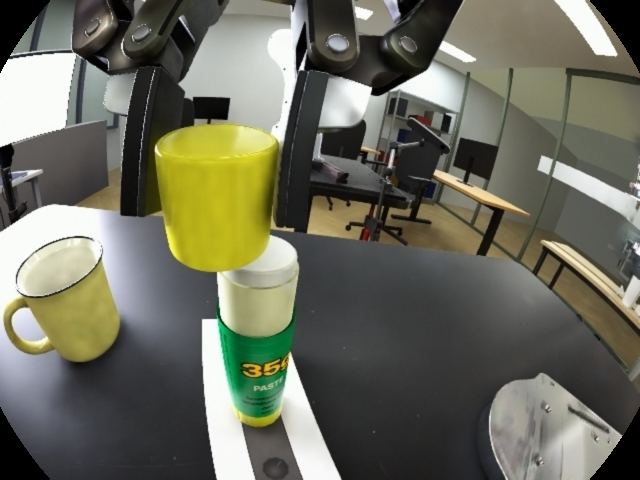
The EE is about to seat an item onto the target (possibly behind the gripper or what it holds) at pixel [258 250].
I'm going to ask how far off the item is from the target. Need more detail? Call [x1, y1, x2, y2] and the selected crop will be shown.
[130, 60, 420, 350]
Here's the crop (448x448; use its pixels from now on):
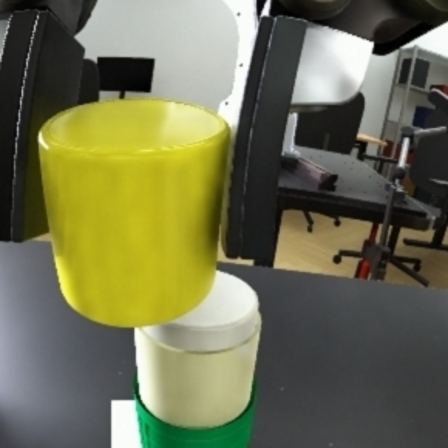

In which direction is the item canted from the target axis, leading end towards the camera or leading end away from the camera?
away

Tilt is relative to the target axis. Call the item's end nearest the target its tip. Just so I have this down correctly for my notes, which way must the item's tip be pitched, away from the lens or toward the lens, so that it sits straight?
Toward

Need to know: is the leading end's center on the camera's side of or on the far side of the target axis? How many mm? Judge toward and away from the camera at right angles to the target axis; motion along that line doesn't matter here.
1.5 mm to the camera's side

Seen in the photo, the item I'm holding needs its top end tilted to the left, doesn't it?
No

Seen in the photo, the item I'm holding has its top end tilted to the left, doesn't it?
Yes

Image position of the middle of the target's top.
[199, 293]

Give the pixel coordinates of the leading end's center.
[137, 269]

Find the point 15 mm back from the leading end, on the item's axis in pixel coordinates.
[134, 199]

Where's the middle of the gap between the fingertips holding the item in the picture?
[129, 244]

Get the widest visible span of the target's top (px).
121

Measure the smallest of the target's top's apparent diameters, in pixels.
62

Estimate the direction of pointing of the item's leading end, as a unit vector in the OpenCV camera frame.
[-0.20, 0.77, 0.61]

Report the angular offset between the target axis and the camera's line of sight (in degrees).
60

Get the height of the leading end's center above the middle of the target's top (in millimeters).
5.8

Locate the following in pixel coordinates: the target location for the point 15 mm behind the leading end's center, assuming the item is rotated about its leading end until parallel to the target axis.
[138, 192]

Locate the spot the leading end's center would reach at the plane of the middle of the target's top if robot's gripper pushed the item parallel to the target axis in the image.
[137, 295]
